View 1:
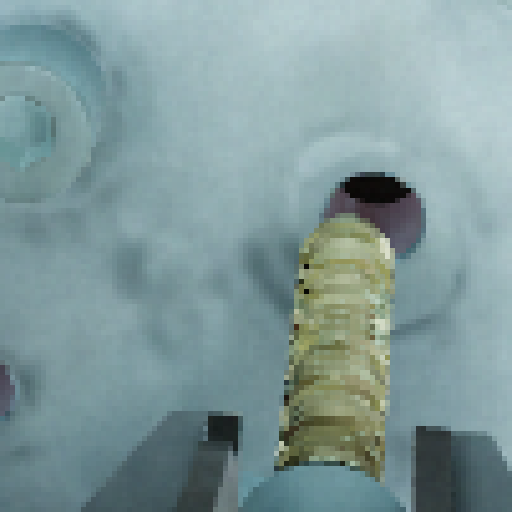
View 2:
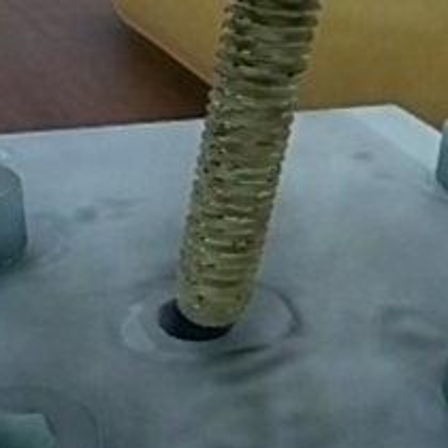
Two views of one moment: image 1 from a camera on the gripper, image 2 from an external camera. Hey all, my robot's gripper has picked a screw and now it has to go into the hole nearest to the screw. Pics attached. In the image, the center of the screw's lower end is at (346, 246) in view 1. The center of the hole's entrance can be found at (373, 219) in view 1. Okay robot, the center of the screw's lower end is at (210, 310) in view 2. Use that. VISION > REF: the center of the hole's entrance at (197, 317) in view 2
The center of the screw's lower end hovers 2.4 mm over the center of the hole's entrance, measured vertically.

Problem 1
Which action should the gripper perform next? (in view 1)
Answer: Tilt the screw's back end 9 deg toward the camera, pivoting on its leading end. Move the screw 2.1 mm right and 1.6 mm toward the camera. Then guide it straight in.
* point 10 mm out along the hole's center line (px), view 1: (370, 271)
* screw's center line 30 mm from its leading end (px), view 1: (326, 482)
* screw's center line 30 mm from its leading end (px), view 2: (272, 17)
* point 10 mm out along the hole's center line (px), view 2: (198, 233)
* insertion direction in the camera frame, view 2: [-0.06, 0.88, 0.47]
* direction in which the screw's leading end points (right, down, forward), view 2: [-0.22, 0.86, 0.46]
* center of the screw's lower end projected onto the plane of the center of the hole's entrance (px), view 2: (209, 330)
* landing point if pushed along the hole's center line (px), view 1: (347, 234)
